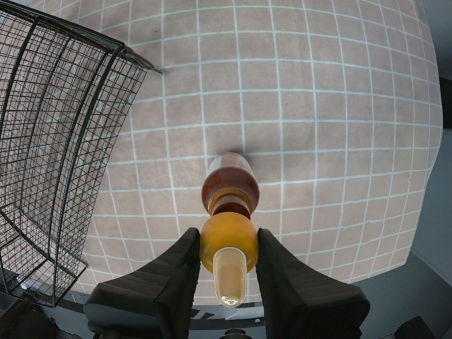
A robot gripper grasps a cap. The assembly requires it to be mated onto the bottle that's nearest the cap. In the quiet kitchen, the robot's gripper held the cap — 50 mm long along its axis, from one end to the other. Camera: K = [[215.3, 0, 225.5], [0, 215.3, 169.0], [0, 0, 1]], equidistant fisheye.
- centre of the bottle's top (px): (231, 220)
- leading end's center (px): (228, 237)
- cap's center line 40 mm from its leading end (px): (228, 285)
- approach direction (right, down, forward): [0.01, -0.22, 0.98]
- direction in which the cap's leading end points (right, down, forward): [0.01, -0.21, 0.98]
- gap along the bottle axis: 16.7 mm
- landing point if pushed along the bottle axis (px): (228, 224)
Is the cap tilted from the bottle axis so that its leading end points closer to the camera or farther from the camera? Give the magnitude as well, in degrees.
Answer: farther, 1 degree
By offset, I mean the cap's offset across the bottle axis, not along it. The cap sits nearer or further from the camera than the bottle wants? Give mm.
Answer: Further, 2.7 mm.
